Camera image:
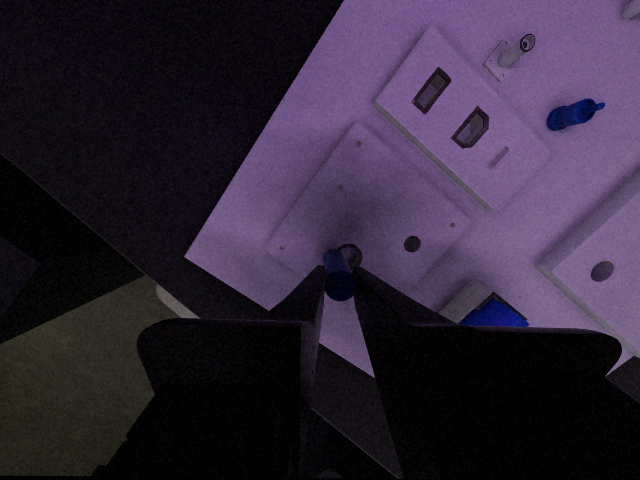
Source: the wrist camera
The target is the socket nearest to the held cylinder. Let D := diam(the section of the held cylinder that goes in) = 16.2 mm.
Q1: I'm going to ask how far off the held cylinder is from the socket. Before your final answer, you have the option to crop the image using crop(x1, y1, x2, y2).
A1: crop(290, 210, 390, 310)
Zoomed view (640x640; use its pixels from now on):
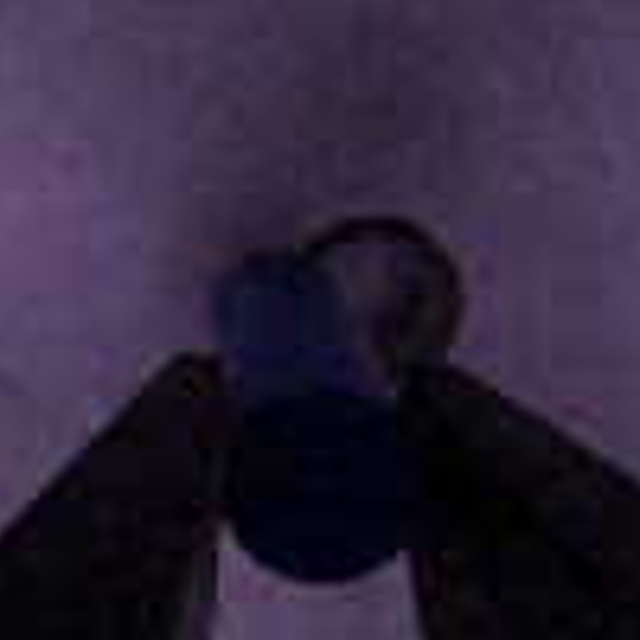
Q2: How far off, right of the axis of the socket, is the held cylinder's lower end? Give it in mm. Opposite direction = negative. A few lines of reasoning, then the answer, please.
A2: Leading end at x=275, y=317, socket at x=371, y=306
Gap along the axis ≈ 2.8 mm
Pushed straight in, it lands at x=274, y=309
Its miss has a component of 93.0 px left
Scale that way ≈ 8.39 px/mm
Offset = 93.0 / 8.39 = 11.1 mm
Answer: -11.1
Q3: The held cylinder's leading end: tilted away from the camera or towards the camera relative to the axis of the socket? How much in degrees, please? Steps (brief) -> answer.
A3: If it were straight, the held cylinder would be seen about 20° from end-on
It's seen about 16° from end-on
Its back end leans 20 - 16 = 4° towards the camera, so its leading end points away from the camera
Answer: 4° away
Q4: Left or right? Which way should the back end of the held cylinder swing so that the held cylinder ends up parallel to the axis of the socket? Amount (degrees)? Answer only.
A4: 1° left
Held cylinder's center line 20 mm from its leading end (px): x=290, y=369
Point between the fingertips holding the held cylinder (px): x=289, y=412
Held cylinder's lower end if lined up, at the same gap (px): x=374, y=314
